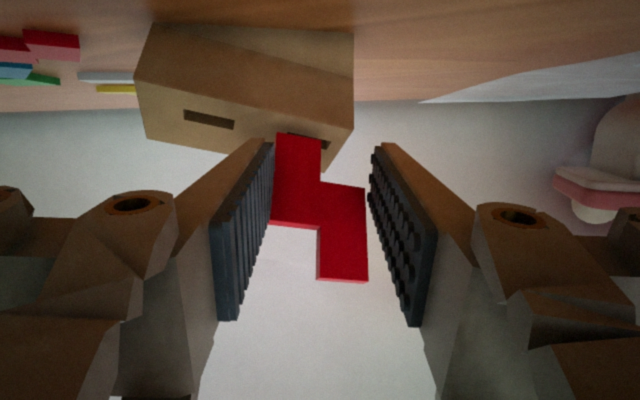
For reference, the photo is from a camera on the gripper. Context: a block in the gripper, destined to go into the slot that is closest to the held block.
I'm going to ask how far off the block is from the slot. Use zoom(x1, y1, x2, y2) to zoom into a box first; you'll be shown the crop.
zoom(150, 40, 410, 300)
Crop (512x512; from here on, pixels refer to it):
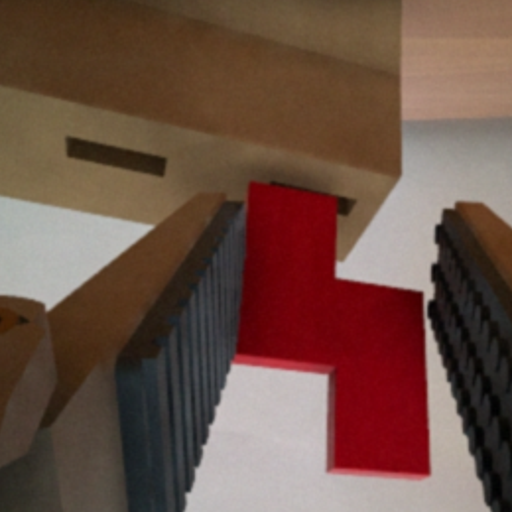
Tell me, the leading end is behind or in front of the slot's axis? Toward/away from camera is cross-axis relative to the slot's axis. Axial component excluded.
in front
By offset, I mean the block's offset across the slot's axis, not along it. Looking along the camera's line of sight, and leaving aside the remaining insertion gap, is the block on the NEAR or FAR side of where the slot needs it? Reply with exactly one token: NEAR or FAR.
NEAR
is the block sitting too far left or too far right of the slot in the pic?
too far left
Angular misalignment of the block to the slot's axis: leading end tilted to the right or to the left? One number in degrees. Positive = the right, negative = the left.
-1.0
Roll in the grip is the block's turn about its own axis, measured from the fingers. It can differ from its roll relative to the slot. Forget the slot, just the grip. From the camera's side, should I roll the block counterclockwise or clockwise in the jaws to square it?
counterclockwise
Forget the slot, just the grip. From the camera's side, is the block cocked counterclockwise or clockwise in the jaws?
clockwise
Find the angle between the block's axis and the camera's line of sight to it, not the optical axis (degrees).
56.3
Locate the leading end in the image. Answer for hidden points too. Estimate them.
[291, 195]
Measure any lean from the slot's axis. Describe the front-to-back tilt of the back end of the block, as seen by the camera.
Leaning away from the camera
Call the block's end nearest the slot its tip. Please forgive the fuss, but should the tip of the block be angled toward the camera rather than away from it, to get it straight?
No
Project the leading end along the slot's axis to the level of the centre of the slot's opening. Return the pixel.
[292, 177]
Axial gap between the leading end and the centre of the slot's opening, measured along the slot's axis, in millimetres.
3.7 mm
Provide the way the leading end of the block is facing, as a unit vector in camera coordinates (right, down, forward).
[0.02, -0.91, 0.41]
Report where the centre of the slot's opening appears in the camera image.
[310, 199]
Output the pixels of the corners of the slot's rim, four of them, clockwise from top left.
[270, 180], [357, 200], [347, 216], [263, 198]
